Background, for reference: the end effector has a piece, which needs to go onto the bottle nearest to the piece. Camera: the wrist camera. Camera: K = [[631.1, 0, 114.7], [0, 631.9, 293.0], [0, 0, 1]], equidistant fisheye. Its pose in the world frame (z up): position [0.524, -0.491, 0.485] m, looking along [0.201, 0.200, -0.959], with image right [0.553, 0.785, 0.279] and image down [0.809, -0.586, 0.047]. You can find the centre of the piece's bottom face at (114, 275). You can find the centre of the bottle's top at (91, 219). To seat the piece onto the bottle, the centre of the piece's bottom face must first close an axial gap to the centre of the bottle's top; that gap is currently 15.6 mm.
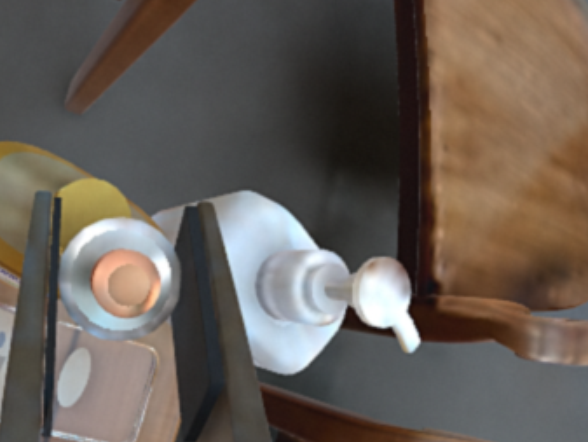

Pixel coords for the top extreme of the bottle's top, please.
(91, 178)
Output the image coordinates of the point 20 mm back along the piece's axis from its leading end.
(121, 280)
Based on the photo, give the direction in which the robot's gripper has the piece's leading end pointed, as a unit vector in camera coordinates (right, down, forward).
[-0.09, -0.09, 0.99]
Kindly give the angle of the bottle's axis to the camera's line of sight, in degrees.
15
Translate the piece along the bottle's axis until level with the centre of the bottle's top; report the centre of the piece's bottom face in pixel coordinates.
(100, 274)
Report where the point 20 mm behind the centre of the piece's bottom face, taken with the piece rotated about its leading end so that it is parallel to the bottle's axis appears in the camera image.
(137, 277)
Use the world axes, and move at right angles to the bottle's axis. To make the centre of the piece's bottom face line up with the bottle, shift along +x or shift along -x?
-x
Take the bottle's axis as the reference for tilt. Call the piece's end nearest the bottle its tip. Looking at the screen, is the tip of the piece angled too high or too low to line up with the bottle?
Too high
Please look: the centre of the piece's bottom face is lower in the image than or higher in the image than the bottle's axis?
lower
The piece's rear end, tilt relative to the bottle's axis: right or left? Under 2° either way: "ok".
left
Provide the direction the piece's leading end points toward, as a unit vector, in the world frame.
[0.08, 0.18, -0.98]
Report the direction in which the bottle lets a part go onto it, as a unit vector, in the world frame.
[0.00, 0.00, -1.00]
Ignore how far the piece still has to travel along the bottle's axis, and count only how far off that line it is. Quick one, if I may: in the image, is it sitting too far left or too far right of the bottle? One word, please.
right
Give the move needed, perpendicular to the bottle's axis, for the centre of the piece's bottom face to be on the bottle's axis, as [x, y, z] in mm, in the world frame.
[-14.9, 7.2, 0.0]
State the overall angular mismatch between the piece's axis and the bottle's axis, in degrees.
11
